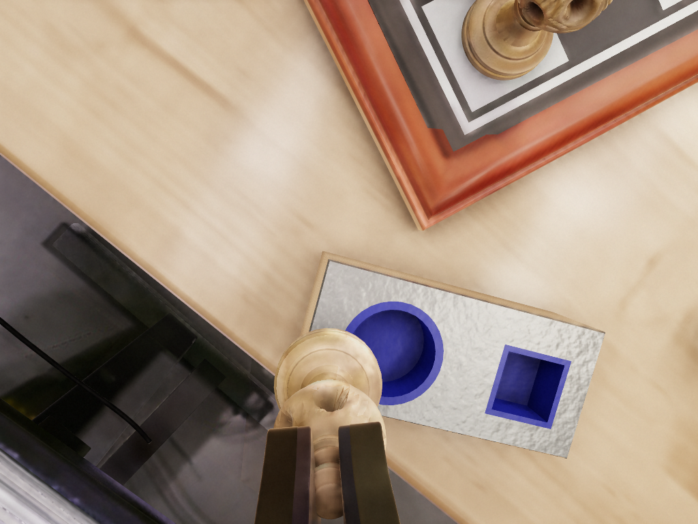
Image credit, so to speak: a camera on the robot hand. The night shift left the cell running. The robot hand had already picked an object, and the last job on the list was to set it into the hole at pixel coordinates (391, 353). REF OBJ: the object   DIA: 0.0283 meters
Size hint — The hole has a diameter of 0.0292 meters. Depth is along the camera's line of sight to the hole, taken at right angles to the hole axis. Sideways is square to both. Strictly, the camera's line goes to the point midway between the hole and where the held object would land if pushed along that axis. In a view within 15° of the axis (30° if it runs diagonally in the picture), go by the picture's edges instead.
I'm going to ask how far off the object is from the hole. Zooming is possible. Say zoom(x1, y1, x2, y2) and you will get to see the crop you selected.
zoom(120, 164, 480, 524)
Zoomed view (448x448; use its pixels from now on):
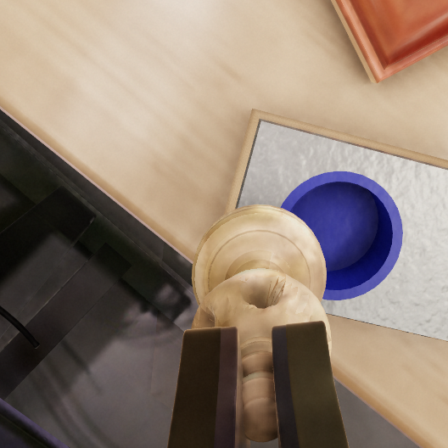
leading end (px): (259, 267)
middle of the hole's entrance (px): (338, 236)
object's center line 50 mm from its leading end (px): (258, 357)
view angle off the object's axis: 14°
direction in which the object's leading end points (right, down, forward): [-0.04, -0.03, 1.00]
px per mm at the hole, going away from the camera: 3.7
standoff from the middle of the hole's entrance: 27.1 mm
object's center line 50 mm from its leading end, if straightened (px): (280, 376)
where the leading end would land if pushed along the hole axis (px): (253, 235)
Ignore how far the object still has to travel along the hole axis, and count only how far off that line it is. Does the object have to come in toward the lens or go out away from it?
out
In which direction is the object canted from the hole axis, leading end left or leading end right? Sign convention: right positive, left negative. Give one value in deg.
2
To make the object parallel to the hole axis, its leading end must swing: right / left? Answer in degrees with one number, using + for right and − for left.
-2
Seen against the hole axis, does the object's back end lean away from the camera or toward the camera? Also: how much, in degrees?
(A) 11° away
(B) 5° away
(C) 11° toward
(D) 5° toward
D
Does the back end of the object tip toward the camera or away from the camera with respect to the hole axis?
toward
